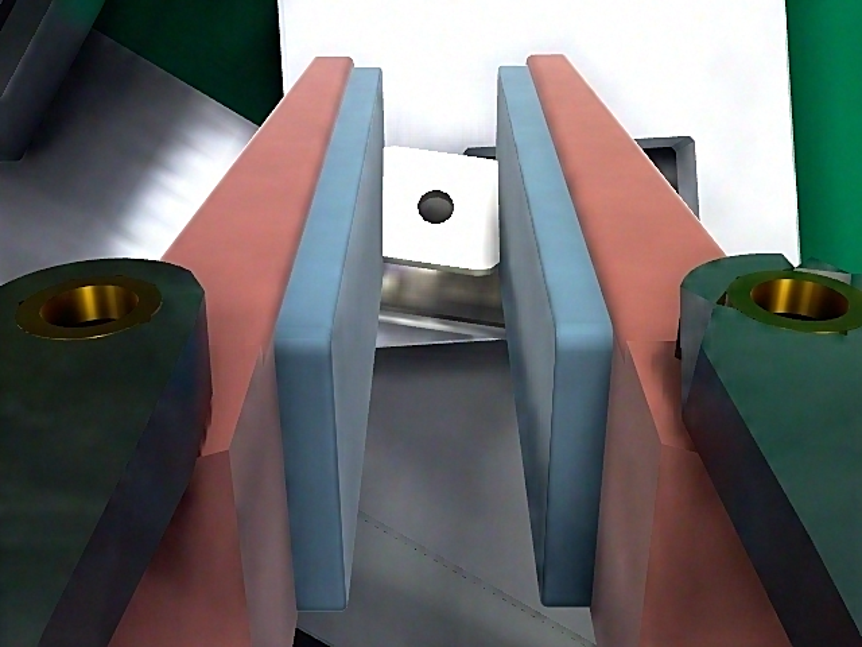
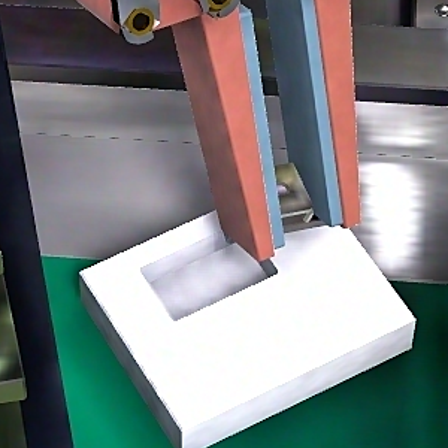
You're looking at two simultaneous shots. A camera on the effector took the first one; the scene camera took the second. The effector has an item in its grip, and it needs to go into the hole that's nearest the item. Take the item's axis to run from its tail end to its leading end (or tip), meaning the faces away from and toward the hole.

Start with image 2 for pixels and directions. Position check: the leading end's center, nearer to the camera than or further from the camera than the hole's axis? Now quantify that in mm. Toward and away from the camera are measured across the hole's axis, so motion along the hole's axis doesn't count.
further, 15.2 mm

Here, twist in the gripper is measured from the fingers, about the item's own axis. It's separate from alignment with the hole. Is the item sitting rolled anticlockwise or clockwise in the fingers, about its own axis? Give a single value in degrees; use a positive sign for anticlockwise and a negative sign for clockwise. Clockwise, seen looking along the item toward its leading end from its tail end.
-9

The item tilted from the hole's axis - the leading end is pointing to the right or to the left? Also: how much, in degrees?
left, 11°

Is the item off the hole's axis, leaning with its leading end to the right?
no

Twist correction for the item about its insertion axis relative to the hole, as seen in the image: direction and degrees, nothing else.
counterclockwise 13°

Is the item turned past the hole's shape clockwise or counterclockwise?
clockwise

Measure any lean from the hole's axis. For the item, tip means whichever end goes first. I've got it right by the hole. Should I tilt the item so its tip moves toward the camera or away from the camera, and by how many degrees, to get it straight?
Tip toward the camera, 13°

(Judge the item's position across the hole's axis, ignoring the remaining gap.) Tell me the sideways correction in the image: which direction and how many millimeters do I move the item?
Left, 14.1 mm
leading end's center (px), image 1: [425, 262]
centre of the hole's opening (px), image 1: [583, 212]
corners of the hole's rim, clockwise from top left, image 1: [462, 148], [694, 135], [703, 276], [471, 290]
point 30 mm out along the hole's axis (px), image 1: [647, 179]
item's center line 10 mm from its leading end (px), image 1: [424, 231]
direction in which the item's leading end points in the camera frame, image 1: [0.01, 0.28, 0.96]
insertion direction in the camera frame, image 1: [-0.05, 0.00, 1.00]
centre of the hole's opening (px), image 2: [208, 270]
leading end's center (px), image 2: [271, 204]
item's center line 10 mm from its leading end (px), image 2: [280, 188]
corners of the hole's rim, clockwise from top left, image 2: [138, 268], [242, 220], [279, 272], [173, 322]
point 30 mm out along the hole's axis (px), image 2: [210, 196]
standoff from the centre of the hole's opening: 6.7 mm
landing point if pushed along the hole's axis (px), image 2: [270, 221]
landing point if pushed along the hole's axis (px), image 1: [422, 266]
